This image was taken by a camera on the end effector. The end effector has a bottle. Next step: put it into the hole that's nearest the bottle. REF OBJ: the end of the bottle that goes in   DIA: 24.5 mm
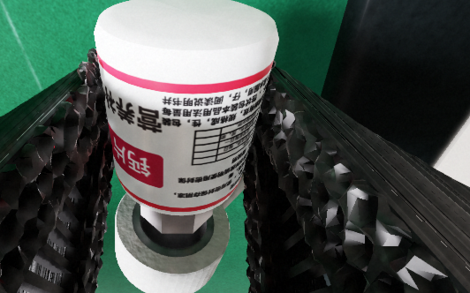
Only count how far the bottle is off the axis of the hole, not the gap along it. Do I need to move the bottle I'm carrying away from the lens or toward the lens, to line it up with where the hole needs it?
I need to move it away from the lens.
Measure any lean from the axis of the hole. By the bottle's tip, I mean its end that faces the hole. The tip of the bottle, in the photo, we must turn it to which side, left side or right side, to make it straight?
left
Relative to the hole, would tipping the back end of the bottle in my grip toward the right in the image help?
Yes
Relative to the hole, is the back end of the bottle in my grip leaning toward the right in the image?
No
